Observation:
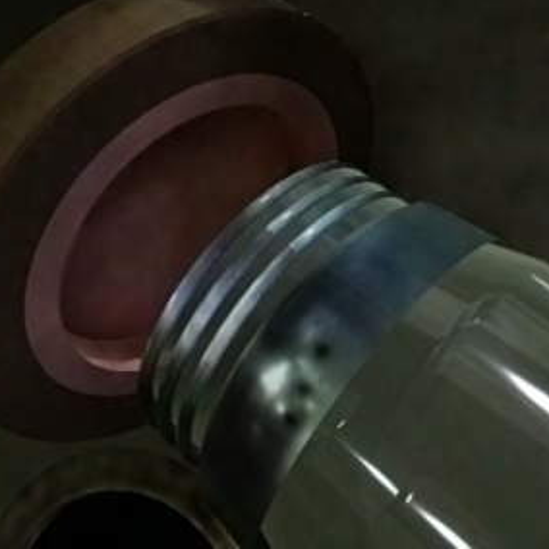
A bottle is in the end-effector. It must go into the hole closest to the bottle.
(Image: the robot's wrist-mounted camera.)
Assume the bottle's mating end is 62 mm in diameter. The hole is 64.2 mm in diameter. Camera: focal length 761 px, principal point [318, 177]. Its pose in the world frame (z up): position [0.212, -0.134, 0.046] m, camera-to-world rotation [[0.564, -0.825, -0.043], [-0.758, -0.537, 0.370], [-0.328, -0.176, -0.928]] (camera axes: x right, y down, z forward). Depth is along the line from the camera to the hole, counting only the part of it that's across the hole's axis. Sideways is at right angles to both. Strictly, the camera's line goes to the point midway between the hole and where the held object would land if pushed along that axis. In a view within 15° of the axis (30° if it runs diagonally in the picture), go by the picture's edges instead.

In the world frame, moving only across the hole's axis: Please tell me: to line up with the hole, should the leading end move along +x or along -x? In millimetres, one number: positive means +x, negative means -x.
-0.2
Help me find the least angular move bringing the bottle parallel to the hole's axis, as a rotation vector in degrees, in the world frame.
[-8, 0, 0]
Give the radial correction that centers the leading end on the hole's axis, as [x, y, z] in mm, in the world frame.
[-0.2, 0.0, 0.1]
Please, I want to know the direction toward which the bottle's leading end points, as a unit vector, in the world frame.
[0.00, 1.00, -0.05]
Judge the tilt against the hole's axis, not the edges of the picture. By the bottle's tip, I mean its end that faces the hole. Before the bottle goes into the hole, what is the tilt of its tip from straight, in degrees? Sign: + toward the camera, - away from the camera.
+8°
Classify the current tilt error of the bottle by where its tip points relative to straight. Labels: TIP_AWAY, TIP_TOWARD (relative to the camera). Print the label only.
TIP_TOWARD
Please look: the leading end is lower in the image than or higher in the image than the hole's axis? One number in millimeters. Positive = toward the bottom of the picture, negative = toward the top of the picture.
-0.3
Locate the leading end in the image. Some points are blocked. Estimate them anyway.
[262, 296]
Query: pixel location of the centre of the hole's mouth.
[203, 244]
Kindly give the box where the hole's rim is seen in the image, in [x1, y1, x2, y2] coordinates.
[58, 104, 317, 371]
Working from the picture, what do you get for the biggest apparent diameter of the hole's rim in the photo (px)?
319 px
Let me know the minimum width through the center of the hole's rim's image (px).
190 px
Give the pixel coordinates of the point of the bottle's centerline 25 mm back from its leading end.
[361, 377]
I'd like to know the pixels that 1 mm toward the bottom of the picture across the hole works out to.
4.9
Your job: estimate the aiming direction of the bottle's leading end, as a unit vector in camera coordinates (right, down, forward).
[-0.74, -0.52, 0.42]
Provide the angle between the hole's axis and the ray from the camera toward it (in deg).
53 degrees
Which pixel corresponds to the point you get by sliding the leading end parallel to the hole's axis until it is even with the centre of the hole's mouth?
[204, 243]
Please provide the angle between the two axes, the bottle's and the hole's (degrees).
8 degrees
